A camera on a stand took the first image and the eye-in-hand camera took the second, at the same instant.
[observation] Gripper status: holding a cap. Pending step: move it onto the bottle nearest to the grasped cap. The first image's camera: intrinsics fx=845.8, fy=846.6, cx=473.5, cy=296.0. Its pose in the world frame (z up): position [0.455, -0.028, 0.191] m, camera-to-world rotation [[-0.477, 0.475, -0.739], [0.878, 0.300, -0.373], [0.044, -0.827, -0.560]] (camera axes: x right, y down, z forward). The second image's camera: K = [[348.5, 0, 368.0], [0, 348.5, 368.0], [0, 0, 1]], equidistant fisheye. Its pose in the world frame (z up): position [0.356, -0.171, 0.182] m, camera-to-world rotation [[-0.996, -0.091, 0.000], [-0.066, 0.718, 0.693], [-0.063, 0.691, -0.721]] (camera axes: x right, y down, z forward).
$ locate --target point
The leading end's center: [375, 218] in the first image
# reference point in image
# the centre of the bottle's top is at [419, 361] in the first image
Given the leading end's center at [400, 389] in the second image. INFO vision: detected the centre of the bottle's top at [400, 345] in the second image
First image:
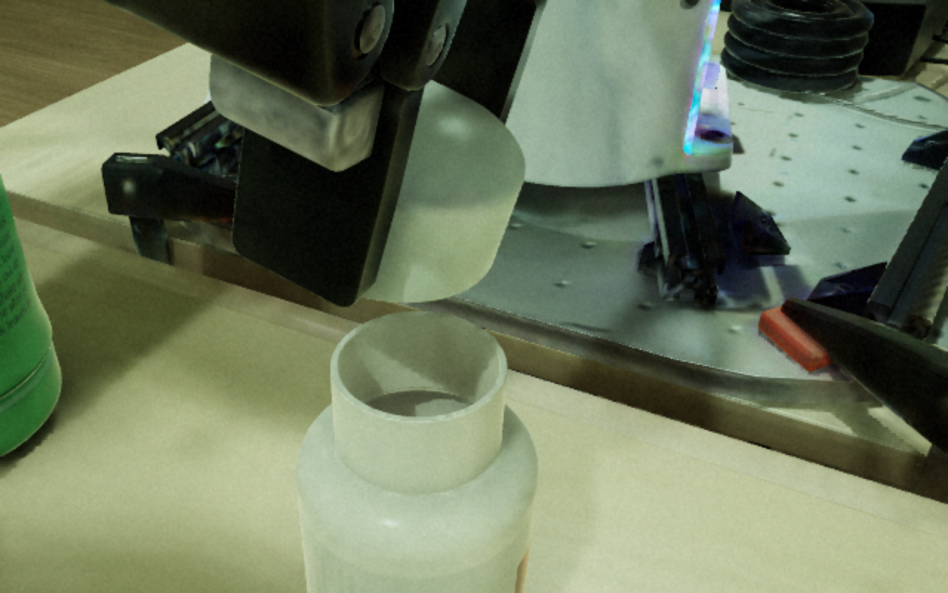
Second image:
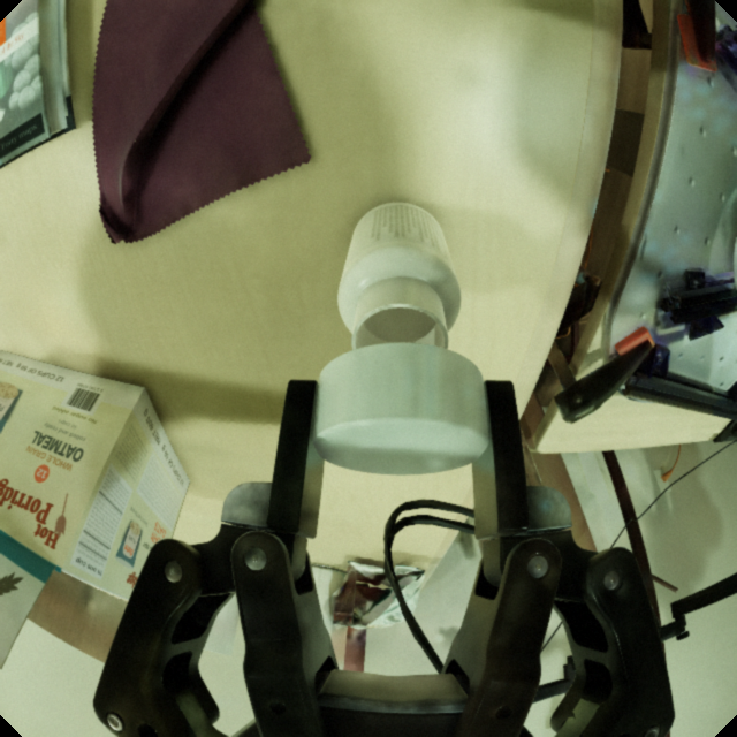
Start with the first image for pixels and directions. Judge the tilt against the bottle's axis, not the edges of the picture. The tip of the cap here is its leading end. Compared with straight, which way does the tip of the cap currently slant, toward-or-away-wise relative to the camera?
Away from the camera
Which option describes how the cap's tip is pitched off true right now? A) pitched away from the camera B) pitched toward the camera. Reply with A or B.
A
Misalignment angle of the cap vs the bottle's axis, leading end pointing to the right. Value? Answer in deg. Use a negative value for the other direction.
-14
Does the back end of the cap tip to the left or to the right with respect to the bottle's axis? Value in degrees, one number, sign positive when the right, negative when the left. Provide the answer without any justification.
14
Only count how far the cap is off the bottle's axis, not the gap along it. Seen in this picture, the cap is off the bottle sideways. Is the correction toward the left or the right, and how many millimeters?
Toward the right, 8 mm
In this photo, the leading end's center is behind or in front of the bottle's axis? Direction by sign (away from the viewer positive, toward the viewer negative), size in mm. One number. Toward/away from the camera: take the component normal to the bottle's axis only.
4
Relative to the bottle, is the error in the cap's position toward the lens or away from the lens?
Away from the lens
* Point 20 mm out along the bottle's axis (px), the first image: [420, 273]
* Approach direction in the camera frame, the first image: [-0.04, 0.83, 0.56]
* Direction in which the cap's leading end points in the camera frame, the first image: [-0.29, 0.74, 0.61]
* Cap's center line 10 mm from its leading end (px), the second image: [400, 423]
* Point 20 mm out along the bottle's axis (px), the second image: [400, 387]
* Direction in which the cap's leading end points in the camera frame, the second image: [0.05, -0.86, 0.52]
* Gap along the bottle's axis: 29 mm
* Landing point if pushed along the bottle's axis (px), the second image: [400, 324]
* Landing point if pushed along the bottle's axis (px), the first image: [378, 349]
